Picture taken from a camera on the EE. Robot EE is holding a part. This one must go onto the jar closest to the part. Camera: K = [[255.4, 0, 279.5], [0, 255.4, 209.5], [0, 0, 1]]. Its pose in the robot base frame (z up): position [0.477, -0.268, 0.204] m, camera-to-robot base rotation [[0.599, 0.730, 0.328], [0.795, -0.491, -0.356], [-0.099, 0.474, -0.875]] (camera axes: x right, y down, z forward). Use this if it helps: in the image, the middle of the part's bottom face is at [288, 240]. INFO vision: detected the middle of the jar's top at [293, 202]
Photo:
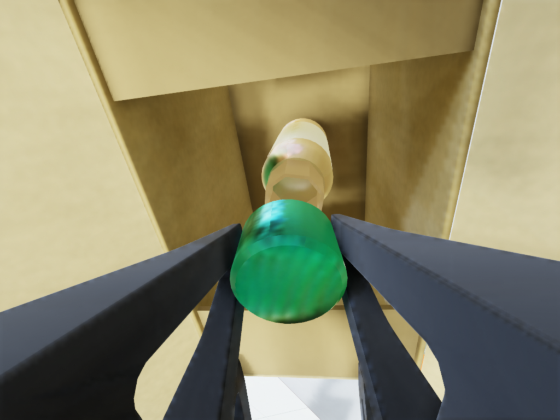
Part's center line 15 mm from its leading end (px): [289, 268]
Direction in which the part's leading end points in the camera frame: [0.01, -0.45, 0.89]
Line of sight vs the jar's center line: 27°
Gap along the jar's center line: 25.8 mm
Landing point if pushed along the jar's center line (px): [292, 205]
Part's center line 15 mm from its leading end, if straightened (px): [284, 269]
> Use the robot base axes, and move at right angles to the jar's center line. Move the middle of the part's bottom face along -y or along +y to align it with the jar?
+y
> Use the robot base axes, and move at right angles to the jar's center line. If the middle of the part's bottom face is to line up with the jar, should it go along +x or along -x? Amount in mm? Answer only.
-x, 1.2 mm
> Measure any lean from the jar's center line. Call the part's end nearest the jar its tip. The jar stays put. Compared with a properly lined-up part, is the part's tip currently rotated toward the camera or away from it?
The tip is rotated 2° away from the camera.
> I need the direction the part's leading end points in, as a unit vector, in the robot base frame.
[-0.03, -0.09, -1.00]
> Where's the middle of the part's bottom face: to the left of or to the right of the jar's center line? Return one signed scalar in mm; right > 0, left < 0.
-0.3
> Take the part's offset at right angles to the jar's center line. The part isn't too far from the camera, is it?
Yes, it is.
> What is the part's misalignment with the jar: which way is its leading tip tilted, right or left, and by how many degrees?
Left, 5 degrees
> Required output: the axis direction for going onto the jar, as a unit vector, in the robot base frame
[0.00, 0.00, -1.00]
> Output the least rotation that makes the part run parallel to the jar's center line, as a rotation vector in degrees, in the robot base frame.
[5, -2, 0]
